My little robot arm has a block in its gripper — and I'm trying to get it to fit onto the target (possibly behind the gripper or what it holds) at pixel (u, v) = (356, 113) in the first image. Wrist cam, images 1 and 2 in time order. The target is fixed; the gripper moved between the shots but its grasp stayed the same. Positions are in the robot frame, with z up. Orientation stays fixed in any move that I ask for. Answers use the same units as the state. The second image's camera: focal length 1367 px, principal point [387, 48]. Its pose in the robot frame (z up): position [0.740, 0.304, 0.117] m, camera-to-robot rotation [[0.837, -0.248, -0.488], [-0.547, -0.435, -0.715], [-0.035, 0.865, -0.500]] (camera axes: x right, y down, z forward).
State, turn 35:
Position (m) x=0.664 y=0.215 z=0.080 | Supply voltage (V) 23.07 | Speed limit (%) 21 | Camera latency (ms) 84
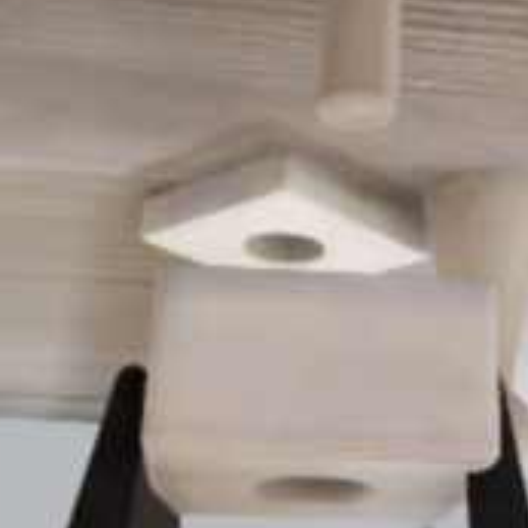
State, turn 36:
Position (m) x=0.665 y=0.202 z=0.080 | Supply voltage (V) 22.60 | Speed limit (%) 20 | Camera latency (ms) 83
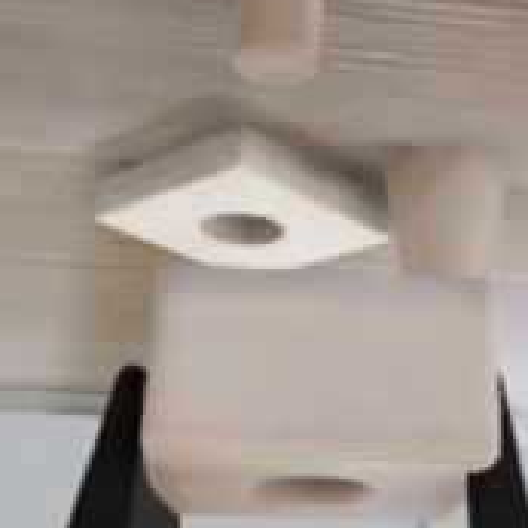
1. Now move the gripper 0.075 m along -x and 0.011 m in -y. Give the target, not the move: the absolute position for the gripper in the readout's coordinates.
x=0.590 y=0.191 z=0.080
